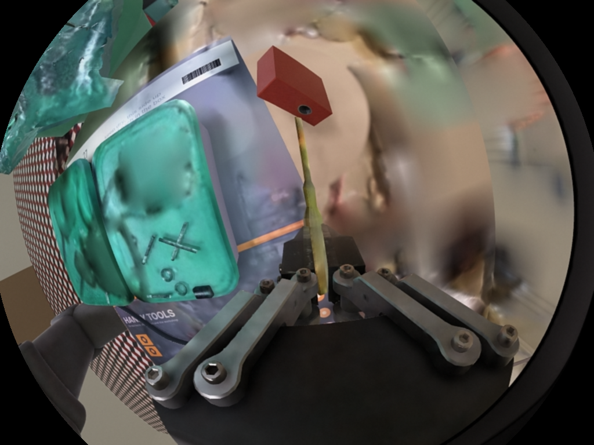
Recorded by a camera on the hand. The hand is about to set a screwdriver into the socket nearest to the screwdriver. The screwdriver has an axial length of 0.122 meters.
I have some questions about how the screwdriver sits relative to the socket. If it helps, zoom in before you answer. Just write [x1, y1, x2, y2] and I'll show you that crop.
[250, 80, 350, 180]
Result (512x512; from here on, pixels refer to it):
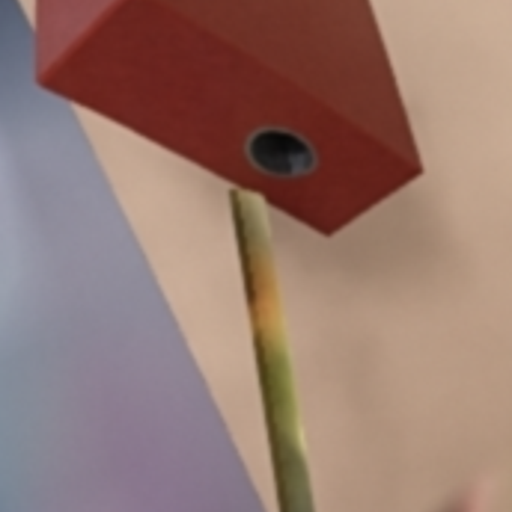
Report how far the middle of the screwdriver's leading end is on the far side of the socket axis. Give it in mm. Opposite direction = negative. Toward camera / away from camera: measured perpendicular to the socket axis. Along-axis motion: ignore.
+4.4
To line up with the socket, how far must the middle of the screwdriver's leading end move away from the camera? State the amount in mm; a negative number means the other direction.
-4.4
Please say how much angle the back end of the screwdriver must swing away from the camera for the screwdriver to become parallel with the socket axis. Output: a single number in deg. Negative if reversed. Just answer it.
-15
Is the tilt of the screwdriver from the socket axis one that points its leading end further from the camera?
no
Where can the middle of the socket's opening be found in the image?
(281, 153)
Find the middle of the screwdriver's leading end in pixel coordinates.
(245, 193)
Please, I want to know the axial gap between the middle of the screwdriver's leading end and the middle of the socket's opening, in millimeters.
2.5 mm
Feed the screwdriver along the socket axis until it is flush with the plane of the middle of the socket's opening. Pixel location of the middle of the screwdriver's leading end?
(243, 181)
